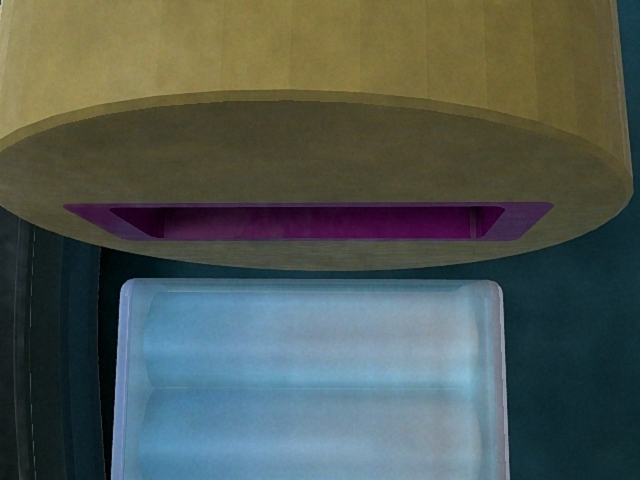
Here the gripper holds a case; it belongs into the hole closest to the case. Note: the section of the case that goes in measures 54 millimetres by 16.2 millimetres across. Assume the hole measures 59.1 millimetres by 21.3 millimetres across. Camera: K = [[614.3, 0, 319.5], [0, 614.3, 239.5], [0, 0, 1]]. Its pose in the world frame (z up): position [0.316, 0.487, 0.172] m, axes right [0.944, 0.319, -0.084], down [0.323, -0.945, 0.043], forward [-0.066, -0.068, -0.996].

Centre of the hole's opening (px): [307, 224]
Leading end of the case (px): [312, 281]
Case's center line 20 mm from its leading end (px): [311, 417]
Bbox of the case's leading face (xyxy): [118, 275, 504, 286]
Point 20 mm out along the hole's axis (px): [304, 349]
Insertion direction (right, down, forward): [0.02, -0.98, 0.21]
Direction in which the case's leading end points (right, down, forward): [0.00, -0.99, 0.15]
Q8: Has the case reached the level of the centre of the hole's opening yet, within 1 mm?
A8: No
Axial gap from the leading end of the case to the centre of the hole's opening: 10 mm
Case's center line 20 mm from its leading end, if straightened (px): [309, 417]
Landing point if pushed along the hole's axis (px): [313, 217]
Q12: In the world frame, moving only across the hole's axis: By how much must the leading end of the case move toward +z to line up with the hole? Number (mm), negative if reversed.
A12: -4
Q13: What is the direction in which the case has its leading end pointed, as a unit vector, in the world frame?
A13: [-0.33, 0.93, -0.19]
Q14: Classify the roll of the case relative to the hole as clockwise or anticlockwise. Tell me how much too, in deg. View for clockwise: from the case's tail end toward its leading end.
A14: Clockwise, 5 degrees
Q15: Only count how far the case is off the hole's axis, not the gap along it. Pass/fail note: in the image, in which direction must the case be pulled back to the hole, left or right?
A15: Left
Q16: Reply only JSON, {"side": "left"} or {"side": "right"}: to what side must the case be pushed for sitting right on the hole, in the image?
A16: {"side": "left"}
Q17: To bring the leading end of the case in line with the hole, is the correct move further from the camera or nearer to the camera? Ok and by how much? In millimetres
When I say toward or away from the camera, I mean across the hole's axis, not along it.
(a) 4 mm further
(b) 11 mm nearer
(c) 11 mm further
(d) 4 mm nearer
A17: a
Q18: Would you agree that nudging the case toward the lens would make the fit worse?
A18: Yes
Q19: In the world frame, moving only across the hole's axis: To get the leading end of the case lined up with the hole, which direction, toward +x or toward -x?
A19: -x
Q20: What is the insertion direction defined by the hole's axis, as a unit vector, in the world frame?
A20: [-0.31, 0.92, -0.25]
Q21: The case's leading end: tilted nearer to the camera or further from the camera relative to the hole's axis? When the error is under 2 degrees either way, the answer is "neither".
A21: Nearer
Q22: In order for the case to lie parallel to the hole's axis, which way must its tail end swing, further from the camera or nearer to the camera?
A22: Nearer
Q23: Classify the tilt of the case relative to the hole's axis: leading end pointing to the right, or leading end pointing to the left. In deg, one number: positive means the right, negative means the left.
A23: -1
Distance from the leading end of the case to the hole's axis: 4 mm
